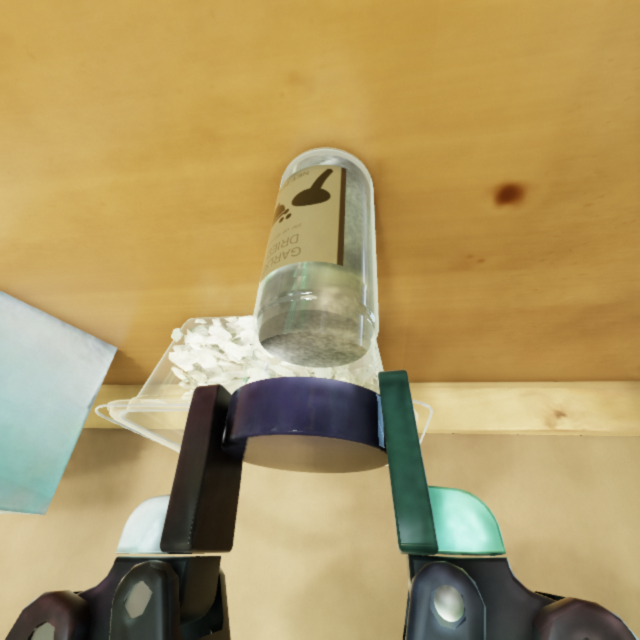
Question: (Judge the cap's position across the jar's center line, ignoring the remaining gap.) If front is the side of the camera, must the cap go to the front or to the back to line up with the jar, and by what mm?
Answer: To the back, 3 mm.
